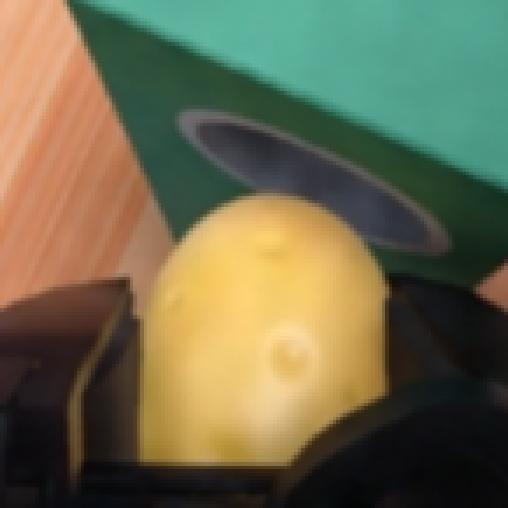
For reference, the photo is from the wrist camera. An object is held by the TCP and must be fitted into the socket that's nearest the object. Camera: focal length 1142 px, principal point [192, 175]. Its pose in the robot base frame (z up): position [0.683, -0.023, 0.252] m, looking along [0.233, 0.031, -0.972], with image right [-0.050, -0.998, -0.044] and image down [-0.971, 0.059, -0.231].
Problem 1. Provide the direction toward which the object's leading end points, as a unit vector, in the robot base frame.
[0.99, -0.13, -0.02]
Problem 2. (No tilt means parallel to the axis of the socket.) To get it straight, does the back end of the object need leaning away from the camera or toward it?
Away from the camera
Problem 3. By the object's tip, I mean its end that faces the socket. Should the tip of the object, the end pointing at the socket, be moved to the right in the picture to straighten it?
Yes
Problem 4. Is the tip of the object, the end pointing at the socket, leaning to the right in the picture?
No
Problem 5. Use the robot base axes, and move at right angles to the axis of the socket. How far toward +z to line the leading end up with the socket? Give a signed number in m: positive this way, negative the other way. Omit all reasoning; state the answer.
+0.0007
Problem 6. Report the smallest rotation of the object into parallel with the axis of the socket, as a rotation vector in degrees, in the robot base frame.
[-1, -1, -22]
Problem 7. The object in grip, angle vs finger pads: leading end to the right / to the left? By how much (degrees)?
Right, 4°
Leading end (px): [277, 196]
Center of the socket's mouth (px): [311, 185]
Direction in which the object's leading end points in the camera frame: [0.08, -0.97, 0.24]
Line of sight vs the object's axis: 77°
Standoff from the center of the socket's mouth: 0.0030 m
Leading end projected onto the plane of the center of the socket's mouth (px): [287, 175]
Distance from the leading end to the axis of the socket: 0.0032 m
